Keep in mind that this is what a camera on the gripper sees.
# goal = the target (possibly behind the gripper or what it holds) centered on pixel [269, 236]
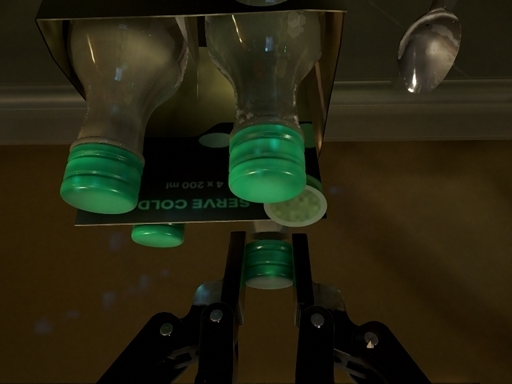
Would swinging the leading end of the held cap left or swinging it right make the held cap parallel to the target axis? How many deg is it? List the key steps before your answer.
Leading end at x=268, y=248
10 mm back along its center line: x=268, y=268
If it were straight, that would be at x=269, y=268
The difference has a component of 0.5 px left
At about 2.06 px/mm, that's 0.5 / 2.06 = 0.2 mm
Its rear end leans asin(0.2 / 10) = 1° that way, so its leading end points right
=> left, 1°

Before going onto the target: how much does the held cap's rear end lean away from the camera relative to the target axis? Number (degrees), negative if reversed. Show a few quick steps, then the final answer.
If it were straight, the held cap would be seen about 76° from end-on
It's seen about 69° from end-on
Its rear end leans 76 - 69 = 7° toward the camera, so its leading end points away from the camera
=> -7

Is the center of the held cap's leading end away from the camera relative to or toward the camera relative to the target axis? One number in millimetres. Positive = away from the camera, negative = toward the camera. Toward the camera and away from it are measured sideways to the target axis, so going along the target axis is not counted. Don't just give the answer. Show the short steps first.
Leading end at x=268, y=248, target at x=269, y=236
Gap along the axis ≈ 5.1 mm
Pushed straight on, it lands at x=268, y=238
Its miss has a component of 2.2 px away from the camera
Scale that way ≈ 0.56 px/mm
Offset = 2.2 / 0.56 = 3.9 mm
=> 3.9

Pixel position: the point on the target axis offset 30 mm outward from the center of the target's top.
x=270, y=300

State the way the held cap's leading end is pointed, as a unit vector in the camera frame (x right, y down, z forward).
[0.03, -0.85, 0.52]
